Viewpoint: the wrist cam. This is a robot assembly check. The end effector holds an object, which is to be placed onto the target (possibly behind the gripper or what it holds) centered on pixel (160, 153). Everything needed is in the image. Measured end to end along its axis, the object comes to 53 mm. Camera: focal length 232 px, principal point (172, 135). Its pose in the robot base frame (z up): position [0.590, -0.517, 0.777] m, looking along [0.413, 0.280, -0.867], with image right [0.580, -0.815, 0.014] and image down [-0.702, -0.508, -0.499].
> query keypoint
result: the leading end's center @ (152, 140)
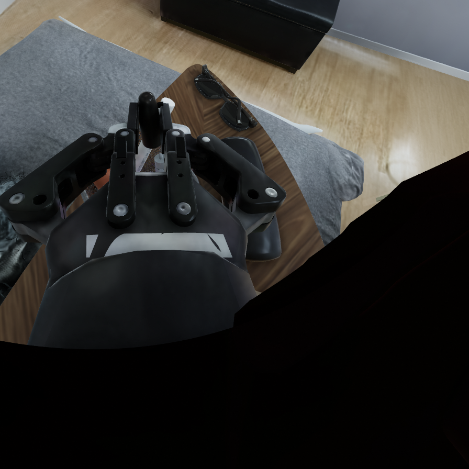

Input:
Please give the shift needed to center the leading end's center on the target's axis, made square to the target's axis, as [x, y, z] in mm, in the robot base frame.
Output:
[5.5, -3.4, 0.0]
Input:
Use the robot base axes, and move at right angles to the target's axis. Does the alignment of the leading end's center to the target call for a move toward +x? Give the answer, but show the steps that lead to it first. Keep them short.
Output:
Move to the right ≈ 6.2 mm, along [0.68, -0.74, 0.00]
Move further from the camera ≈ 1.8 mm, along [0.74, 0.68, 0.00]
x: 6.2 × 0.68 + 1.8 × 0.74 = 5.5 mm
Answer: Yes
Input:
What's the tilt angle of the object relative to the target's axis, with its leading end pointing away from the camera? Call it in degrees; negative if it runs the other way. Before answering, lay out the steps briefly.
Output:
If it were straight, the object would be seen about 29° from end-on
It's seen about 40° from end-on
Its upper end leans 40 - 29 = 11° further from the camera, so its leading end points nearer to the camera
Answer: -11
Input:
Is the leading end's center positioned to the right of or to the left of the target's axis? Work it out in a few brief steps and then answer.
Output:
Leading end at (152, 140), target at (160, 153)
Gap along the axis ≈ 32.9 mm
Pushed straight on, it lands at (154, 156)
Its miss has a component of 6.1 px to the left
Scale that way ≈ 0.98 px/mm
Offset = 6.1 / 0.98 = 6.2 mm
Answer: Left
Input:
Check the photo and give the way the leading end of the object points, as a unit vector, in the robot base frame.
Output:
[-0.14, -0.14, -0.98]
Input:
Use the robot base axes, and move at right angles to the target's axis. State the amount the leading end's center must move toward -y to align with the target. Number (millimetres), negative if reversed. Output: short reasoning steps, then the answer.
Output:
Move to the right ≈ 6.2 mm, along [0.68, -0.74, 0.00]
Move further from the camera ≈ 1.8 mm, along [0.74, 0.68, 0.00]
y: 6.2 × -0.74 + 1.8 × 0.68 = -3.4 mm
Answer: 3.4
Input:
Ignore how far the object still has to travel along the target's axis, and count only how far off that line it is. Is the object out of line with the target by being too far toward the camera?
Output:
Yes
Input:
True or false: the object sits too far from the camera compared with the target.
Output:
False
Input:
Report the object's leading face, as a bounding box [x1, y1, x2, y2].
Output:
[142, 133, 162, 148]
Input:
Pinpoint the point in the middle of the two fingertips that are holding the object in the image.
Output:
(149, 114)
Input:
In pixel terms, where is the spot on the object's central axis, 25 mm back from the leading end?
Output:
(149, 121)
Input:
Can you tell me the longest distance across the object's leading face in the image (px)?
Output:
21
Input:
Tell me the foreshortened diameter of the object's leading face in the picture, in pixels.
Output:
16
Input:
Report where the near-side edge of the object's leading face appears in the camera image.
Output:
(153, 148)
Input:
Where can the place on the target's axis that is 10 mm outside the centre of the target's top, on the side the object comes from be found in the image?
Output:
(160, 149)
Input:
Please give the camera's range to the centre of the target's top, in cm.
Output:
23.9 cm
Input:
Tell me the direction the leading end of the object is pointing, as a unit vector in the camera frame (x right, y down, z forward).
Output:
[0.02, 0.66, 0.75]
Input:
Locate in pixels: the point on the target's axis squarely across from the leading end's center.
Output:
(159, 138)
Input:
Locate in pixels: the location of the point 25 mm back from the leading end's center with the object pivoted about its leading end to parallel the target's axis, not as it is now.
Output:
(150, 125)
